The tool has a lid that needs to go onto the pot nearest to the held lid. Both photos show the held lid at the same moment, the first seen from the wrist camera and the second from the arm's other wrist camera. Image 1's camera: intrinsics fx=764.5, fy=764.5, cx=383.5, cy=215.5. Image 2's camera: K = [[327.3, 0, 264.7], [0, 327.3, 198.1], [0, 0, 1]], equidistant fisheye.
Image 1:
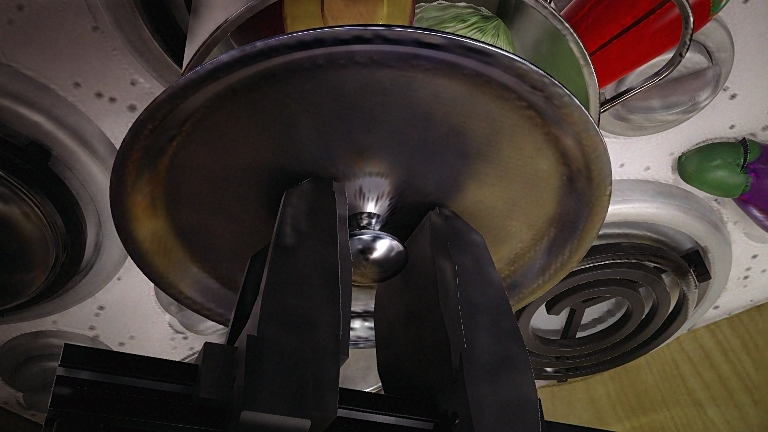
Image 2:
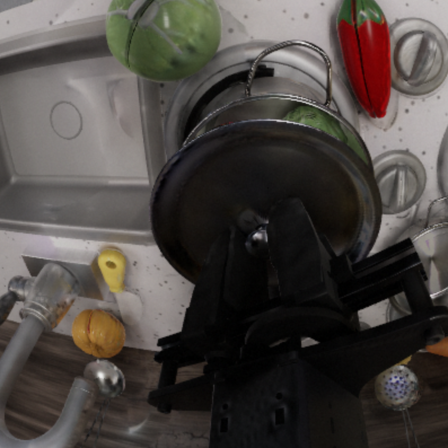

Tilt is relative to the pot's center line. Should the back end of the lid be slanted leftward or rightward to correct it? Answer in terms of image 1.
It should be slanted rightward.
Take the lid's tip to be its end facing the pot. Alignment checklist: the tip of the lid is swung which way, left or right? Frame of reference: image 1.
right
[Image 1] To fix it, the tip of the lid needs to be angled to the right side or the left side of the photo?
It needs to be angled to the left side.
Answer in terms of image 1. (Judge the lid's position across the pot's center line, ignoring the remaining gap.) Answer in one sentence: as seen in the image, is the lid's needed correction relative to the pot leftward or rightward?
Its needed correction is rightward.
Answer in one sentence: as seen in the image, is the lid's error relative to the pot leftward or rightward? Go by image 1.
Its error is leftward.
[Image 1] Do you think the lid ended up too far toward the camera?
Yes
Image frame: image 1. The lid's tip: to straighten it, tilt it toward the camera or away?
Away, by 3.0°.
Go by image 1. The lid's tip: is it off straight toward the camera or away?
Toward, by 3.0°.
